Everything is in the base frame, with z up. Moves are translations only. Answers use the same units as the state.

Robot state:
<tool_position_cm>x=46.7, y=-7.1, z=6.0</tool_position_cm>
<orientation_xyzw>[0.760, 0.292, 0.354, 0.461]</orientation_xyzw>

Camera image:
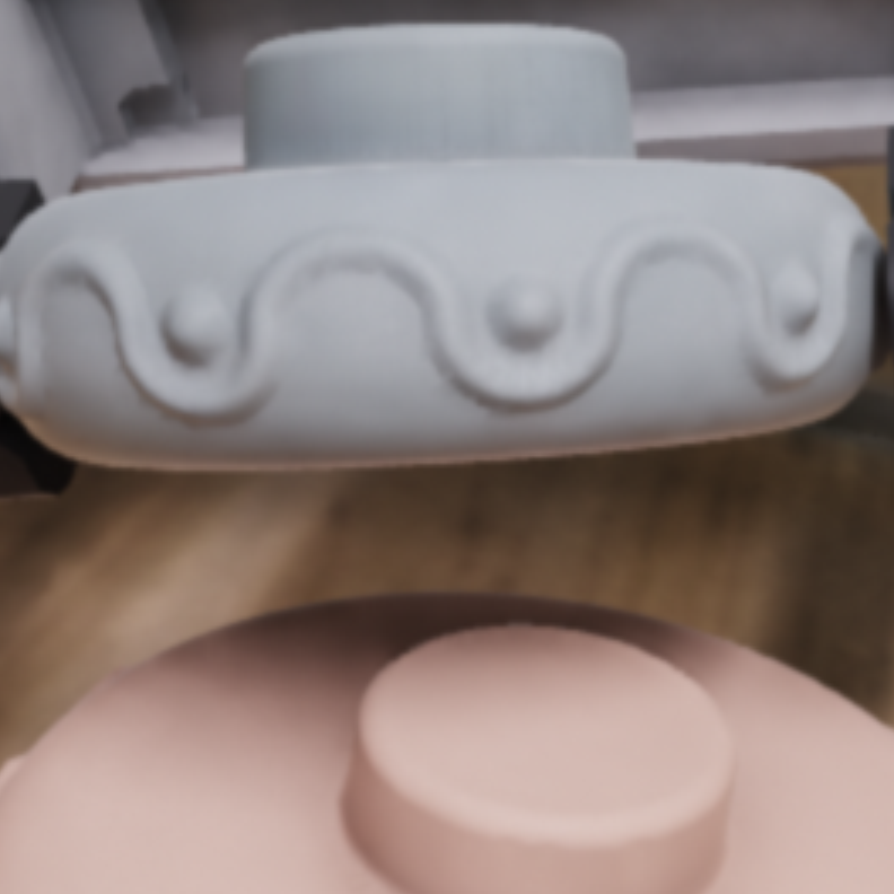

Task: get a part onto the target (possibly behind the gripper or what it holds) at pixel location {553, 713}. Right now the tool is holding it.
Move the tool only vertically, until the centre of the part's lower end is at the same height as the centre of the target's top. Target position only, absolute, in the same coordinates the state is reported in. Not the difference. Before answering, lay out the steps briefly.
Now at x=46.7, y=-7.1, z=6.0
Move by x=0.0, y=0.0, z=-1.3
x: 46.7 + 0.0 = 46.7
y: -7.1 + 0.0 = -7.1
z: 6.0 - 1.3 = 4.7
Final answer: x=46.7, y=-7.1, z=4.7
